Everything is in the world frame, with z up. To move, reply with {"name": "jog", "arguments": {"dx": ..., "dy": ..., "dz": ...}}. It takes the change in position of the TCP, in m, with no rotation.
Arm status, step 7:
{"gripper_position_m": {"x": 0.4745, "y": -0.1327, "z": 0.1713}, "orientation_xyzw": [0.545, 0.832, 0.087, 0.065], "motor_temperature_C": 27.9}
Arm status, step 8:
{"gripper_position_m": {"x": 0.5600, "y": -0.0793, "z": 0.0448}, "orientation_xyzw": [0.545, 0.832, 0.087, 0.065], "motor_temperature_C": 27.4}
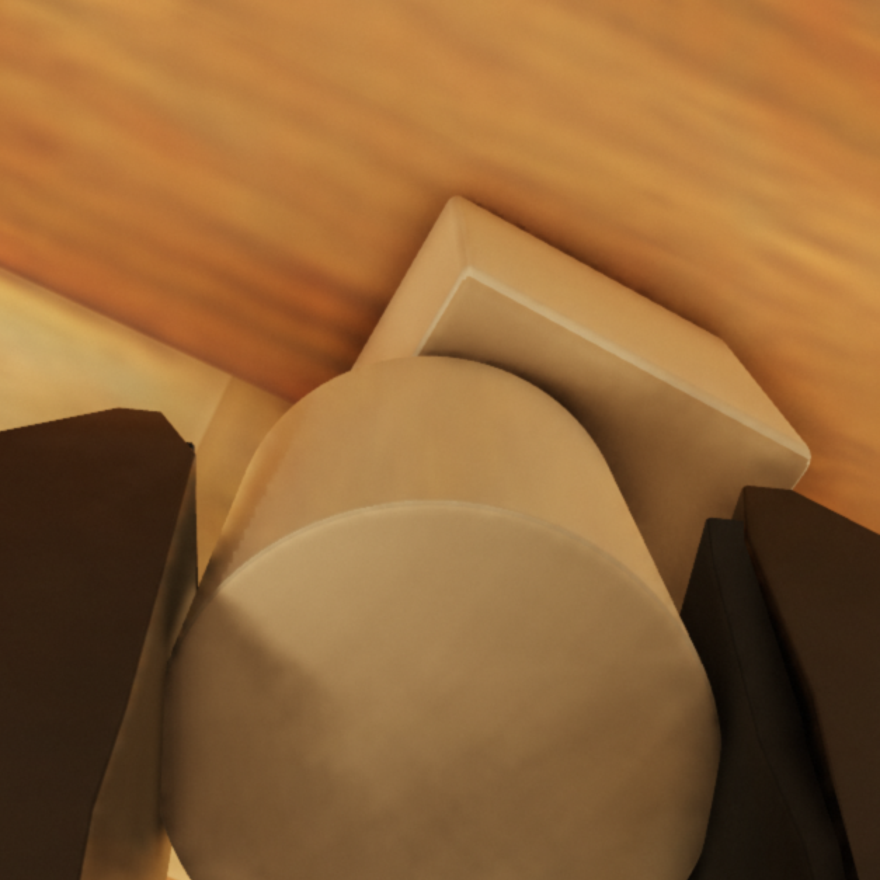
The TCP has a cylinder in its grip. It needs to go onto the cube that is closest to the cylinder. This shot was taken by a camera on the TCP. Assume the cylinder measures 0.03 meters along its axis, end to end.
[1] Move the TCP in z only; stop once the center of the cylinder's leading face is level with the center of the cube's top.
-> {"name": "jog", "arguments": {"dx": 0.0000, "dy": 0.0000, "dz": -0.0023}}
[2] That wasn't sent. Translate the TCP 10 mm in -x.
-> {"name": "jog", "arguments": {"dx": -0.0100, "dy": 0.0000, "dz": 0.0000}}
